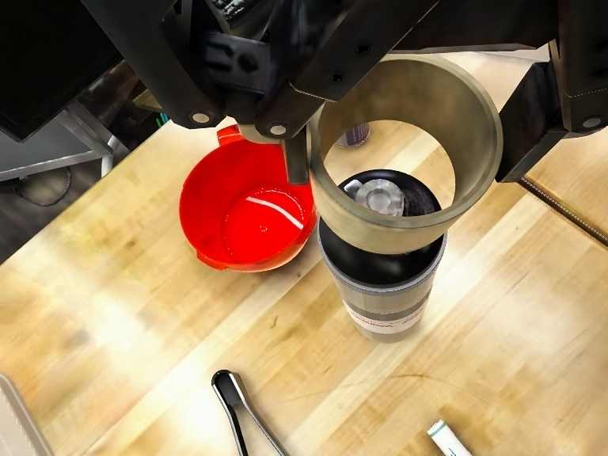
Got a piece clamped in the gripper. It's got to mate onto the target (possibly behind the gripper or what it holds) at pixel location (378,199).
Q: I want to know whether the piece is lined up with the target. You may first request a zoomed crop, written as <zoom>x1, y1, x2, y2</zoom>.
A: <zoom>290, 30, 560, 300</zoom>
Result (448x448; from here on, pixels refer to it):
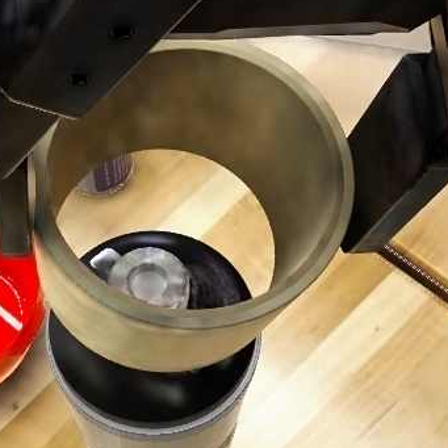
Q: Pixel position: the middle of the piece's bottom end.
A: [161, 249]
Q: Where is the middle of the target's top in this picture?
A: [147, 281]
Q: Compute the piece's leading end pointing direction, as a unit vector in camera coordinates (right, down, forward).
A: [0.06, 0.24, 0.97]
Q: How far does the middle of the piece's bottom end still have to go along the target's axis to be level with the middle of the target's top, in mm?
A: 27.2 mm
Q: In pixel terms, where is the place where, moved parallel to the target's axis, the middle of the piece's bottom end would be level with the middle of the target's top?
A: [162, 292]
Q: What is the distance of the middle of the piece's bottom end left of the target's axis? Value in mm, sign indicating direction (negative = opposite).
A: -4.0
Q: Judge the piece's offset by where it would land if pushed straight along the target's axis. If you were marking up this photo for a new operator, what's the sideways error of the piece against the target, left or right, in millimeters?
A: Right, 4.0 mm
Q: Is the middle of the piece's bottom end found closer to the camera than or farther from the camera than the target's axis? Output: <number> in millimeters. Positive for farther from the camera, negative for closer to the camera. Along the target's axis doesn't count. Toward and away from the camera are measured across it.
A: -3.4
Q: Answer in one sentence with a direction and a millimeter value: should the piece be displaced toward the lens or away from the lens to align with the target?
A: It should be displaced 3.4 mm away from the lens.
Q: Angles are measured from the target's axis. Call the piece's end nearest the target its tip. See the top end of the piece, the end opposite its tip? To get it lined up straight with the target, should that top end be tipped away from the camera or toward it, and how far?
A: Away from the camera, 7 degrees.
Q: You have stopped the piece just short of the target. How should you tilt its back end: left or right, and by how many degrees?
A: Left, 6°
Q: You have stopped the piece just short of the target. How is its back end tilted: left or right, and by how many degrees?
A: Right, 6°
